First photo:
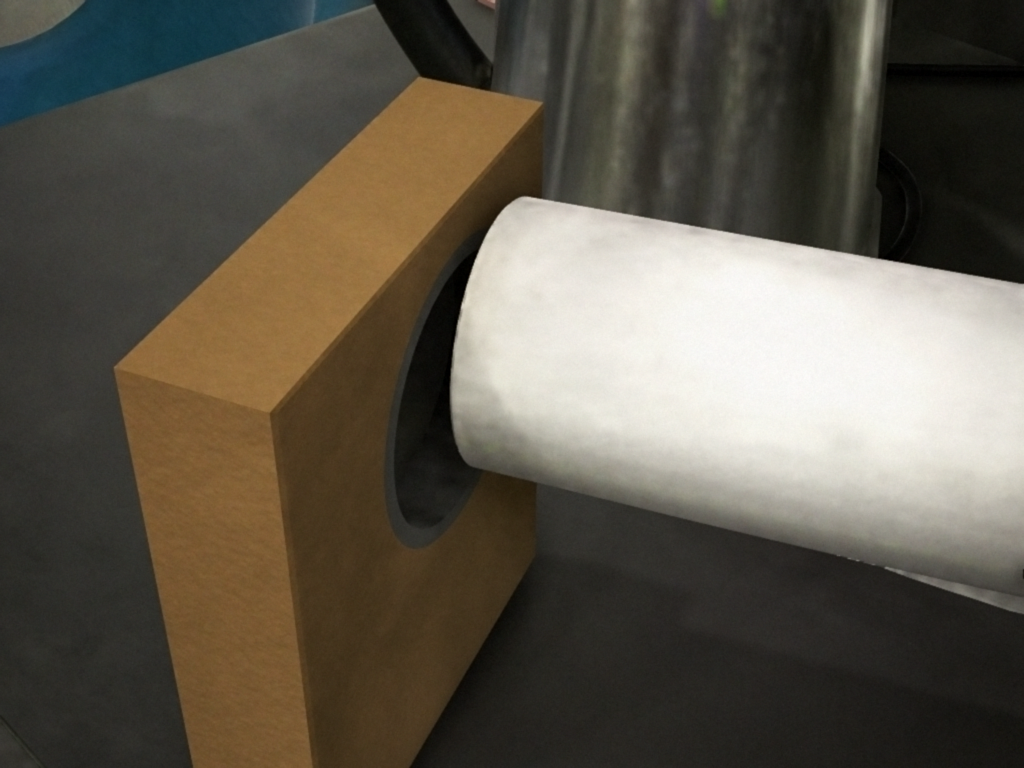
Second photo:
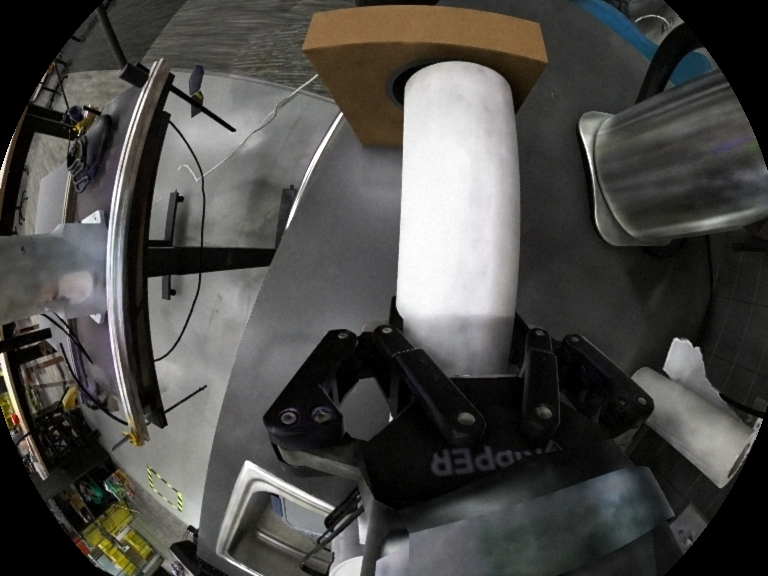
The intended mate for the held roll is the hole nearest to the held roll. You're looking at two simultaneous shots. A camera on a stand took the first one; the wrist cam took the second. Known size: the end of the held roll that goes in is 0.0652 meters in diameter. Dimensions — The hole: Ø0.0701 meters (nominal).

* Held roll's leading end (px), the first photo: [499, 332]
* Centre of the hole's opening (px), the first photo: [459, 389]
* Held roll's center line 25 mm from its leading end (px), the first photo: [600, 352]
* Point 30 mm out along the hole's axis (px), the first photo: [575, 420]
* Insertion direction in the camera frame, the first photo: [-0.92, -0.25, 0.31]
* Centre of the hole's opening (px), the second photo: [444, 94]
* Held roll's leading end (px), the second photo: [457, 93]
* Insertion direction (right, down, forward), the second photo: [0.10, -0.99, -0.13]
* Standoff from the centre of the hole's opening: 7 mm
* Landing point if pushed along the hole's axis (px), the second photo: [458, 84]
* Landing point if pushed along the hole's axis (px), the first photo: [471, 325]
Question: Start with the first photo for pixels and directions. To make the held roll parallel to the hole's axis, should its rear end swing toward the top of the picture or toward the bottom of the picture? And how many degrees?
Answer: 3 deg down
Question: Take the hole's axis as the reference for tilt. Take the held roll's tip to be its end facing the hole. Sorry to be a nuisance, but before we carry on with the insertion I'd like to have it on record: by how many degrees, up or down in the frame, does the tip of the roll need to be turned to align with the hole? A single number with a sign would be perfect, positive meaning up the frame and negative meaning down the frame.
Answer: +3°
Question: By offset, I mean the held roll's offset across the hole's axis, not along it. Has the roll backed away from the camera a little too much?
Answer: No
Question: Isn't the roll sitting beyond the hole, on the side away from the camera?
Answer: No
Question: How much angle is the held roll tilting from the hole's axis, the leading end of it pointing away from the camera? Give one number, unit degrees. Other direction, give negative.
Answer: -2
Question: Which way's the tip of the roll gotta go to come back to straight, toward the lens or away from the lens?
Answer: Away
